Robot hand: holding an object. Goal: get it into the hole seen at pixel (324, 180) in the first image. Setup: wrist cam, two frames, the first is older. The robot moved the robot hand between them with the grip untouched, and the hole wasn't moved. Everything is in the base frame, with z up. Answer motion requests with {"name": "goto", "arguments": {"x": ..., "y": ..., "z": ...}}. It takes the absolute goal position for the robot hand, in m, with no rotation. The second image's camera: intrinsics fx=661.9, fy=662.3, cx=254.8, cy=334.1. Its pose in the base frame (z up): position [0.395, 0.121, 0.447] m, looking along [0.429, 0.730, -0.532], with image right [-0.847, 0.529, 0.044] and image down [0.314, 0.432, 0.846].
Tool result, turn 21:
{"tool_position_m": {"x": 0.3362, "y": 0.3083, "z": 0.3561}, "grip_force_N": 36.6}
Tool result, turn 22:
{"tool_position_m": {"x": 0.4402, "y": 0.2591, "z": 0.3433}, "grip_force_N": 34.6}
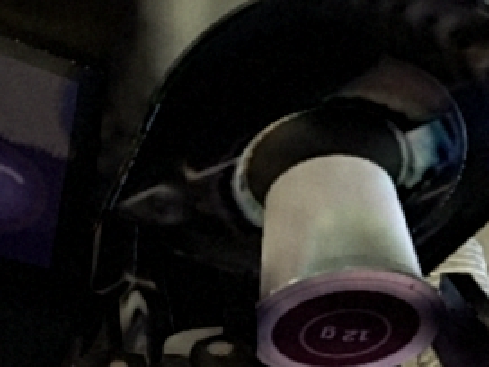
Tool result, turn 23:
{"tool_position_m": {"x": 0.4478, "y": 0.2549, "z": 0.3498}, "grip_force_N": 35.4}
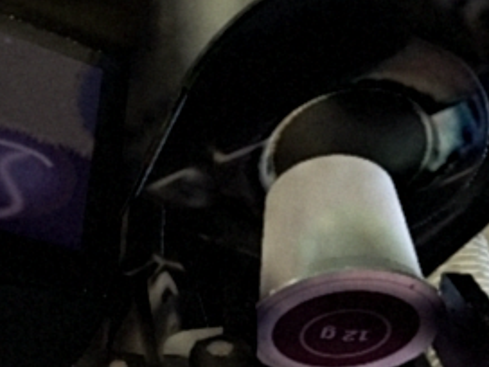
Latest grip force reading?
35.4 N
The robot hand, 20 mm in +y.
{"name": "goto", "arguments": {"x": 0.4478, "y": 0.2749, "z": 0.3498}}
